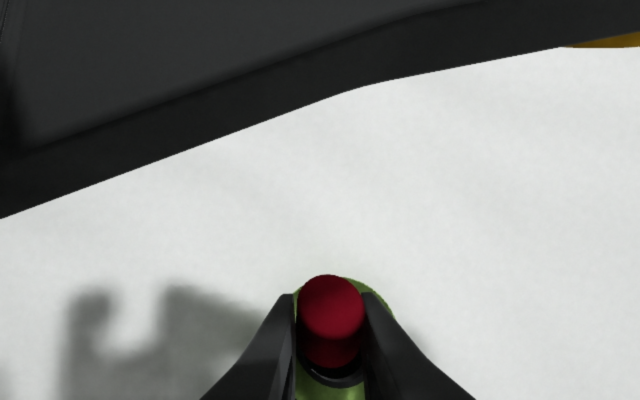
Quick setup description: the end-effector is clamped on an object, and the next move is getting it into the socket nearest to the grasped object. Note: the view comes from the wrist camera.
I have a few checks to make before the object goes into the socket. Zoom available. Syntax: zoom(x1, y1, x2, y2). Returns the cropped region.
zoom(230, 220, 410, 400)
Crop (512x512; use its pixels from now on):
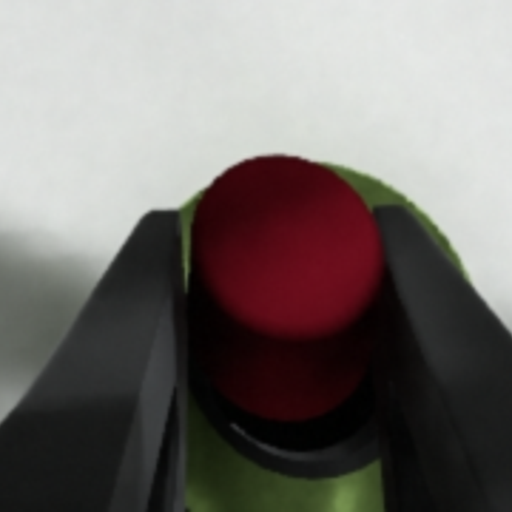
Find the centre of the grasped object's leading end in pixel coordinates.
(279, 323)
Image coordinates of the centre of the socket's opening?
(302, 345)
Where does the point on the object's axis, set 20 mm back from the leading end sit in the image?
(303, 254)
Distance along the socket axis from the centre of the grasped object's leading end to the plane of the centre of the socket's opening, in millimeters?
Unclear from nearly end-on: about 1 to 15 mm. A side view would settle it.
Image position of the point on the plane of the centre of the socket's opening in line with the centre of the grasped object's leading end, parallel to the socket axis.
(275, 325)
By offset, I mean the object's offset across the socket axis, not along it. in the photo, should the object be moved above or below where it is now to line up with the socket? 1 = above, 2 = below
2
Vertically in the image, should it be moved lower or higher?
Lower
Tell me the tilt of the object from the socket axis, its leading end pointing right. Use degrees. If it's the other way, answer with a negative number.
-2
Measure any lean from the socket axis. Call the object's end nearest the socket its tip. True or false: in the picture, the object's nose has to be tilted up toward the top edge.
True
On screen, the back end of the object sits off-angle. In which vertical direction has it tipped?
Up
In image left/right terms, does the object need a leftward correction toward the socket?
No
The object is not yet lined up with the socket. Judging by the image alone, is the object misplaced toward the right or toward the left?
Toward the left
